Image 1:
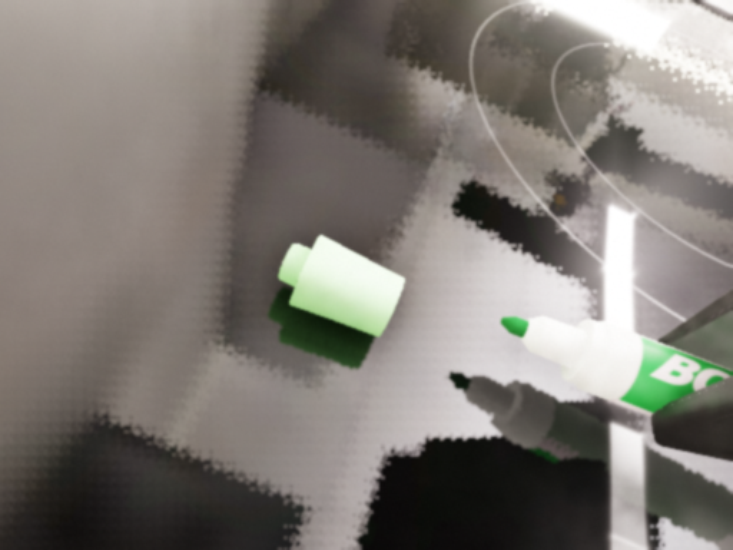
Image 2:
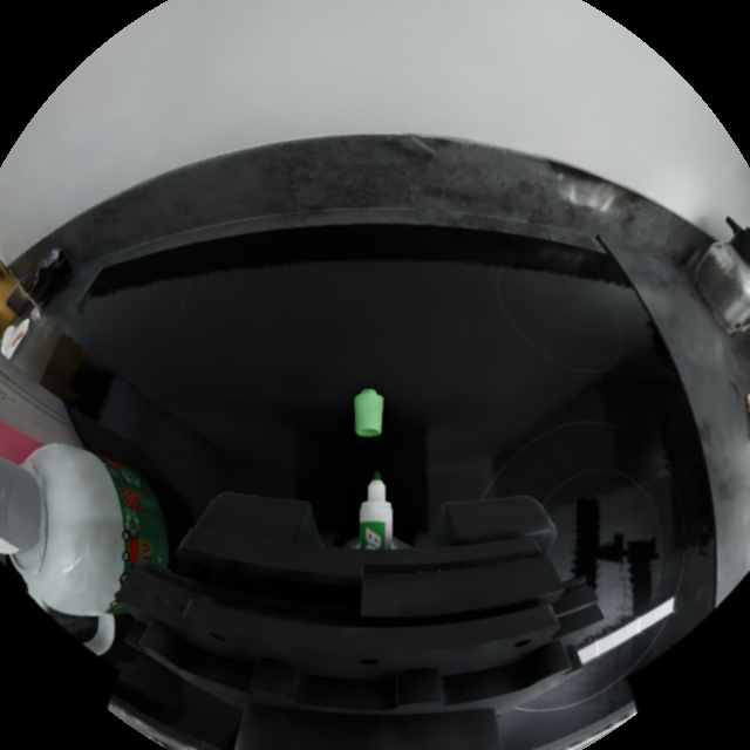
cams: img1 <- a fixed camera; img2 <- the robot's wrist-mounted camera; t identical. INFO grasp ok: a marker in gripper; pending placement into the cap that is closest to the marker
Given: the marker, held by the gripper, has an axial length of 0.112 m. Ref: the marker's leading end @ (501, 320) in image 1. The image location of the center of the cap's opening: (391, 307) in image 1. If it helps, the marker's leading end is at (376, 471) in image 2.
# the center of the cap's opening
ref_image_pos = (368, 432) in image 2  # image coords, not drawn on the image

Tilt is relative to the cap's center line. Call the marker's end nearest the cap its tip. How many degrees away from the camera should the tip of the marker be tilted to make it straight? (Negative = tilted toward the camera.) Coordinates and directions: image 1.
-4.5°
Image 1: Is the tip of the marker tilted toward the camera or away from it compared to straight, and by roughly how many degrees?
Away from the camera, 4.5°
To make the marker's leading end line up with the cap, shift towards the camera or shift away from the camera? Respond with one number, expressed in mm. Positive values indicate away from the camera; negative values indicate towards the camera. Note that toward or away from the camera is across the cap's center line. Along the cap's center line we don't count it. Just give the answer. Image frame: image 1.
1.5
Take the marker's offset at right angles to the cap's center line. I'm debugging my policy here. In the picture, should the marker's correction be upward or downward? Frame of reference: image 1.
Downward
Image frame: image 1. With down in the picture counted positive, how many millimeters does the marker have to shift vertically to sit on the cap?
8.1 mm
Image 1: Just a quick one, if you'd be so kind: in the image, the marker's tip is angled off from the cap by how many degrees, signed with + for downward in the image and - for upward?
+2.9°
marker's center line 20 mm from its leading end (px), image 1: (580, 350)
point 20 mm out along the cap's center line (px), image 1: (465, 340)
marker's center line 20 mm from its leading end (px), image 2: (376, 505)
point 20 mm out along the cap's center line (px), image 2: (367, 464)
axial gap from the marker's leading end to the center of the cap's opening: 25.5 mm
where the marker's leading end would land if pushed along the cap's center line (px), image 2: (377, 429)
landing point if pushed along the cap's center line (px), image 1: (405, 277)
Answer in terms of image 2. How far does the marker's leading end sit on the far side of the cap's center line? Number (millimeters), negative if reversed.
-6.3
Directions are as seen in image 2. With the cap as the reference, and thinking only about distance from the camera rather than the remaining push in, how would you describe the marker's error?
Closer to the camera than the target
